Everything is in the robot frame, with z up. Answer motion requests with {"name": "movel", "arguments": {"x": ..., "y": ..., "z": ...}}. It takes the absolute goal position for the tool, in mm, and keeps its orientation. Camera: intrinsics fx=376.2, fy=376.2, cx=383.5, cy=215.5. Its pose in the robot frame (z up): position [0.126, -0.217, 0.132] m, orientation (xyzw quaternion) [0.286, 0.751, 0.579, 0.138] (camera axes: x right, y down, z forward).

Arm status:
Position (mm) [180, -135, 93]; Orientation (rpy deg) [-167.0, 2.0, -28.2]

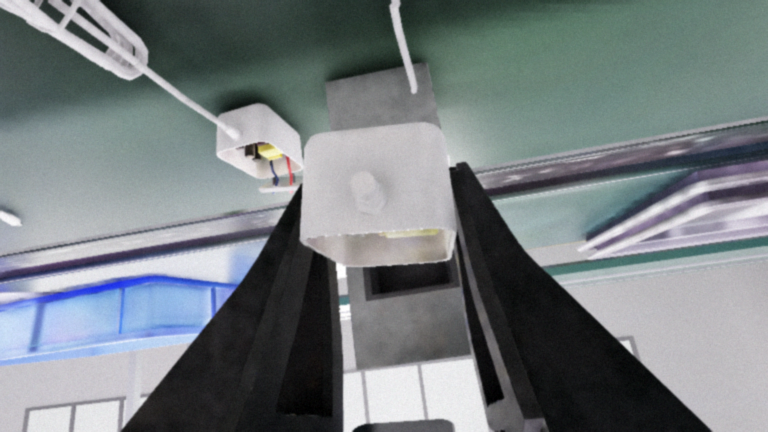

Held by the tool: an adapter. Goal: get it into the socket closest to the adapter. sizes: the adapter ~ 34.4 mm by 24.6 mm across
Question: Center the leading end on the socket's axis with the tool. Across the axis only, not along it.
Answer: {"name": "movel", "arguments": {"x": 179, "y": -135, "z": 95}}

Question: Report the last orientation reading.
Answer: [-167.0, 2.0, -28.2]
